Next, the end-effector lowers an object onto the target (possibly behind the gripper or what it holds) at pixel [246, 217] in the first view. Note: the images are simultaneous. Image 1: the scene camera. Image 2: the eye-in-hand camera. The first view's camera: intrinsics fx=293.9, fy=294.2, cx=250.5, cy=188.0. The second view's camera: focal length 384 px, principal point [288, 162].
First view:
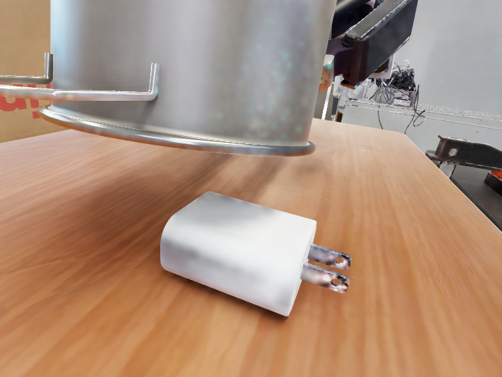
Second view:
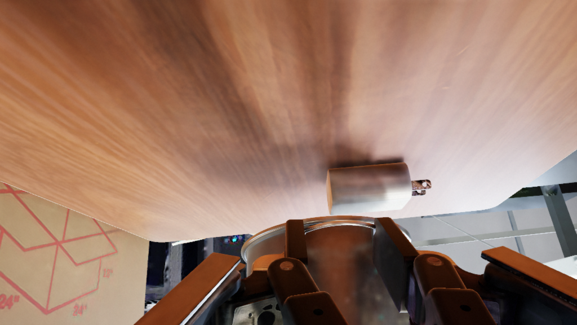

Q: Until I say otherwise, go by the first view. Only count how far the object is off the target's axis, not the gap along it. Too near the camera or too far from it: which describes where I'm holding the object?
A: Too far from it.

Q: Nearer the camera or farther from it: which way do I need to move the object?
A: Nearer the camera.

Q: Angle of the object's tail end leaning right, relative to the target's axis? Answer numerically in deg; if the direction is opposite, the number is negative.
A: 3

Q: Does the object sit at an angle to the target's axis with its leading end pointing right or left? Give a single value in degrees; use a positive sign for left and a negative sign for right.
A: 3

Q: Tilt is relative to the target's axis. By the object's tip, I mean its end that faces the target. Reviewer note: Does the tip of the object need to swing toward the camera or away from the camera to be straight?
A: The tip needs to swing 8° away from the camera.

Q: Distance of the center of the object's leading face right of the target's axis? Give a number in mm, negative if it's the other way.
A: -23.0

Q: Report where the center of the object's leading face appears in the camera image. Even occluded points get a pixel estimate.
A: [192, 131]

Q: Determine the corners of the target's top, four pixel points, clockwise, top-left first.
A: [166, 217], [208, 188], [318, 218], [301, 261]

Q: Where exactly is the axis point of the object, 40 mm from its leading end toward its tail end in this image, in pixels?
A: [203, 19]

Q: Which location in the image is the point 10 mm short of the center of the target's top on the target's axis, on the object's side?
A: [249, 193]

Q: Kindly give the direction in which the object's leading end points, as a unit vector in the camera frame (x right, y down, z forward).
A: [-0.15, 0.96, 0.25]

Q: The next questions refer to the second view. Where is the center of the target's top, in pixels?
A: [368, 207]

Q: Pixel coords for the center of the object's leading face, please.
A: [324, 248]

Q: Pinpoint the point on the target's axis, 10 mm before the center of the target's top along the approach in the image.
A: [371, 223]

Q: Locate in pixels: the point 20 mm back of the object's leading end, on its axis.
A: [328, 283]

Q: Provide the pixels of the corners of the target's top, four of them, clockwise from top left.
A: [331, 204], [412, 197], [401, 210], [329, 216]

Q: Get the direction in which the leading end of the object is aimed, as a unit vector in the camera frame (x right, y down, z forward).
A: [-0.05, -0.86, 0.51]

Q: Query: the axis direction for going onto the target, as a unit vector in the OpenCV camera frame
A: [-0.07, -0.92, 0.38]

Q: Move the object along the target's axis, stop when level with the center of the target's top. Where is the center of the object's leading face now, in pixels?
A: [320, 207]

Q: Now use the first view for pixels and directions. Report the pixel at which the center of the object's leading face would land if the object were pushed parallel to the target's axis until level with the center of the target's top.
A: [189, 188]

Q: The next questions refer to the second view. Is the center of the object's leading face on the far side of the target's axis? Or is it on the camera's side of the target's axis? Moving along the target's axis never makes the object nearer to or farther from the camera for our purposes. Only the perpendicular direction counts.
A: camera's side

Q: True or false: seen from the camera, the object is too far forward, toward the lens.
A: True
